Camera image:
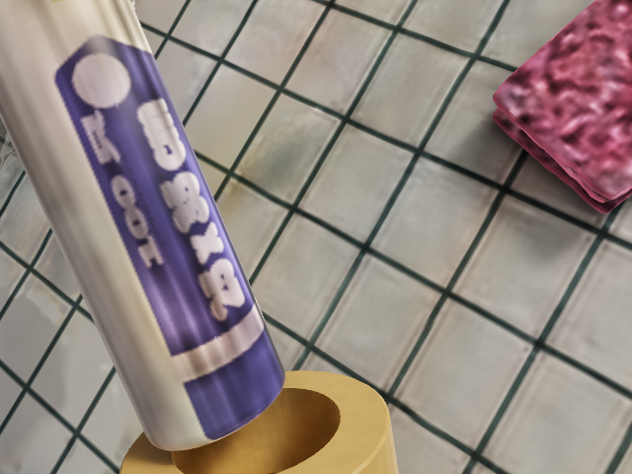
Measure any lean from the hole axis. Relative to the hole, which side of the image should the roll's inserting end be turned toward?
Left

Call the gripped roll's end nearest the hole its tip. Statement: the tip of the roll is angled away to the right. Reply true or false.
true

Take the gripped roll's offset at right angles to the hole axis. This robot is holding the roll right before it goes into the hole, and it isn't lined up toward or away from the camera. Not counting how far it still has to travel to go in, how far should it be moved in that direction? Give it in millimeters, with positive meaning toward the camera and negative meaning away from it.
+6.5 mm

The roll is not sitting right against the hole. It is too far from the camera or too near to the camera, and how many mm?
Too far from the camera, by 6.5 mm.

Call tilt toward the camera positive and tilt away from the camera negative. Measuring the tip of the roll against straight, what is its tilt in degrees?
+4°

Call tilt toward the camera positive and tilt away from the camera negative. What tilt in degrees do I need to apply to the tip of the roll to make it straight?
-4°

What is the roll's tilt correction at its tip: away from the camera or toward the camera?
The tip needs 4° away from the camera.

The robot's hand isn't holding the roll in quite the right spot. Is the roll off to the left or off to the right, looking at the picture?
It's off to the left.

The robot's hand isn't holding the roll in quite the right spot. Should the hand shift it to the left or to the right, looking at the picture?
It should shift it to the right.
